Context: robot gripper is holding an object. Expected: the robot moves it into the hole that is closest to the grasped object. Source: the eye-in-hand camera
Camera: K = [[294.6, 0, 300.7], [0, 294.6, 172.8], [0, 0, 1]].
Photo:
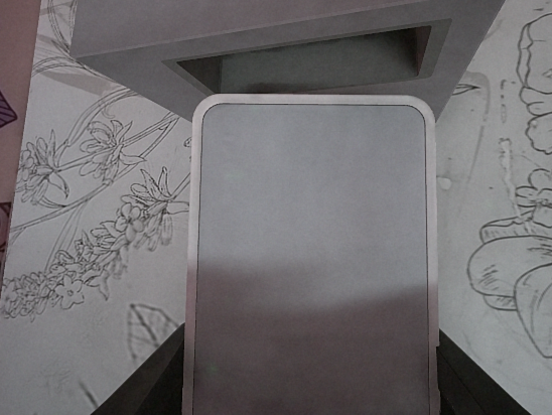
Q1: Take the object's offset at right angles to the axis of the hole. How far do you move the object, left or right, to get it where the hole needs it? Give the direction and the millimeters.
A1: 3.5 mm left
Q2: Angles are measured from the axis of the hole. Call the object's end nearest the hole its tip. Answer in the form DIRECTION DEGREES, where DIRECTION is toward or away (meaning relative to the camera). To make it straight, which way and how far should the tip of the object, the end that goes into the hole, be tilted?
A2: away 5
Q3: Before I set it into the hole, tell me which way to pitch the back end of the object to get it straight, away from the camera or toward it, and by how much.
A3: Toward the camera by 5°
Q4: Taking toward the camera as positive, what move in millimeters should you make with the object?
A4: 2.3 mm
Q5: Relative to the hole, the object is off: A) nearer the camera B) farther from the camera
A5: B
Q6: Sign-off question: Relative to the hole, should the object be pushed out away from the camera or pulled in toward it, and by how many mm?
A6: In toward the camera, 2.3 mm
